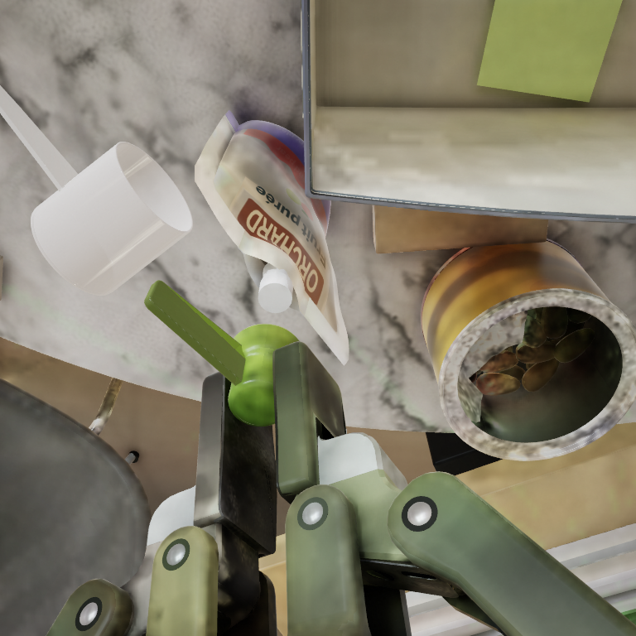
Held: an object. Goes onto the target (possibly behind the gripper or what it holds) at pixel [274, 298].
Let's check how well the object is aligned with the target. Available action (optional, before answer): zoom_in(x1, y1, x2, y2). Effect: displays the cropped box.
zoom_in(130, 200, 400, 470)
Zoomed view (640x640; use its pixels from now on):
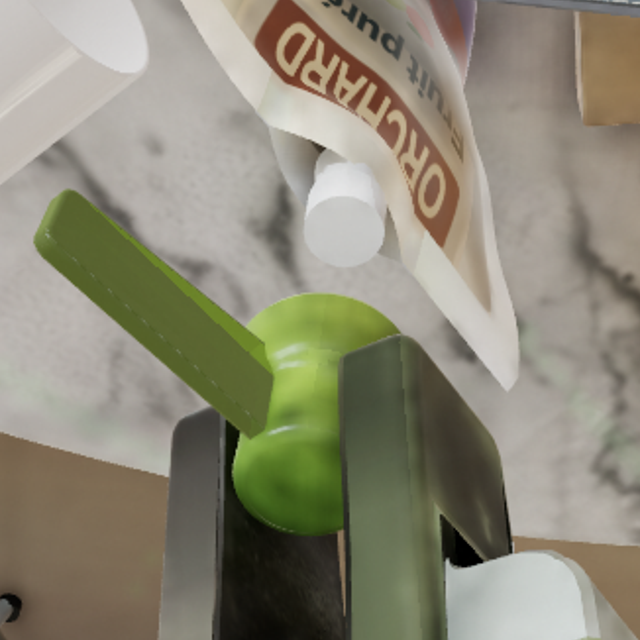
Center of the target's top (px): (343, 232)
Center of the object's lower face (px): (326, 355)
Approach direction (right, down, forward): [-0.01, -0.49, 0.87]
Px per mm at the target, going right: 8.3
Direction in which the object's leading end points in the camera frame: [0.02, -0.54, 0.84]
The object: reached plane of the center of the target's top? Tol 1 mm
No
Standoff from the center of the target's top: 33.8 mm
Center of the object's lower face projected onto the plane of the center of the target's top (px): (342, 203)
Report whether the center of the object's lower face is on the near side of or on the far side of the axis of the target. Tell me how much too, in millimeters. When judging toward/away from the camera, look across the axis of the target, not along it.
Near side, 3.9 mm
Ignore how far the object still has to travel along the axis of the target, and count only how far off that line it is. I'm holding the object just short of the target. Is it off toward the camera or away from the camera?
It's off toward the camera.
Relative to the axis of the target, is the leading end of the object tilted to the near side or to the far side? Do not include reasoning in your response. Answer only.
Near side
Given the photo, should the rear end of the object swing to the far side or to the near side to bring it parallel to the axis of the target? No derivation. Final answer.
Near side
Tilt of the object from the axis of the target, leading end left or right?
Right
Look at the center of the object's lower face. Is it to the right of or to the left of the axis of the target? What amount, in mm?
Left, 0.5 mm
